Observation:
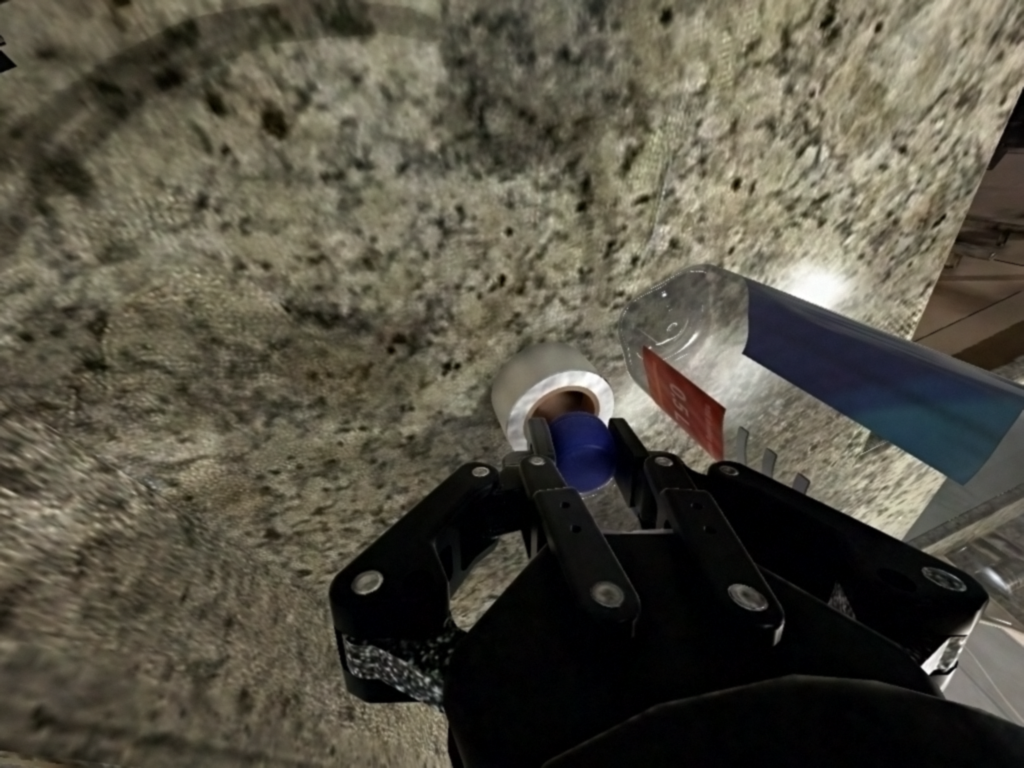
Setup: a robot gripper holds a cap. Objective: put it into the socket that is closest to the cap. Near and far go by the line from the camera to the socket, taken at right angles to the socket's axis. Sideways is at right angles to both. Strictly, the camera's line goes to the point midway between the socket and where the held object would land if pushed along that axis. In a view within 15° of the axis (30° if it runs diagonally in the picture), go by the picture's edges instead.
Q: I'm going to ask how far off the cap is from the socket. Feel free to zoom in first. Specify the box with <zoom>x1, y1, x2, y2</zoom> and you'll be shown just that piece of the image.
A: <zoom>480, 310, 640, 470</zoom>
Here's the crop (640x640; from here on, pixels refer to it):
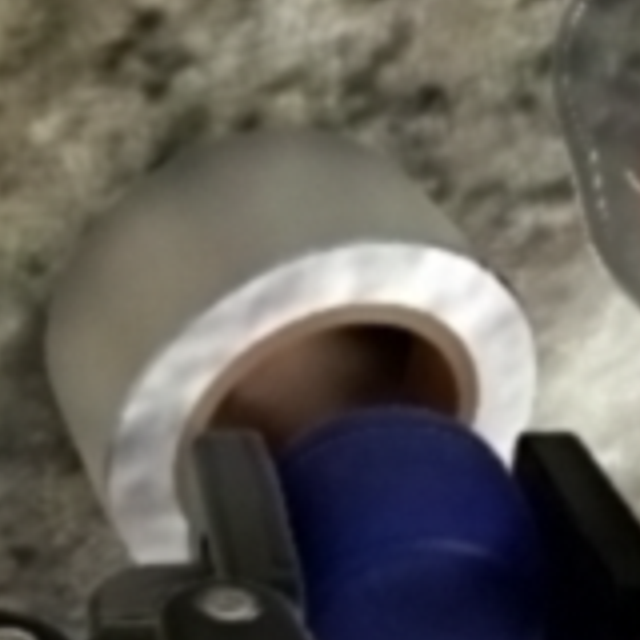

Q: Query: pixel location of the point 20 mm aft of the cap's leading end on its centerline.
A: [412, 630]

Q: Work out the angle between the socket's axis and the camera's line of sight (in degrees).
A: 46 degrees

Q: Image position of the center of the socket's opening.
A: [329, 440]

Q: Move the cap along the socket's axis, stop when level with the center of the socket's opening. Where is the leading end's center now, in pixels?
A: [325, 429]

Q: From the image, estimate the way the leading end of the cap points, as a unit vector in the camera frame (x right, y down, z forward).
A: [-0.04, -0.50, 0.87]

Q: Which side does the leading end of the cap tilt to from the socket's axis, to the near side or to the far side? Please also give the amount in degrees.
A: Far side, 11 degrees

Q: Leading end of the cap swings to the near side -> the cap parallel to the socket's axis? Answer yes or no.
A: Yes

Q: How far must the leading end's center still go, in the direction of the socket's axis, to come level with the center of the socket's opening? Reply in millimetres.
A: 14.8 mm

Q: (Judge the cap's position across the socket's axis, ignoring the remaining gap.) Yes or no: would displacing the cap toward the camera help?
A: No

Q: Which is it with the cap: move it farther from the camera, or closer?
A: Move it farther from the camera, 2.0 mm.

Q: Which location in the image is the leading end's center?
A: [377, 508]

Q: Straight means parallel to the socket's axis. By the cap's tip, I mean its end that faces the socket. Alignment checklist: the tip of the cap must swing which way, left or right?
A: left

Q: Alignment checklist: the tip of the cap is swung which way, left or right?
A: right
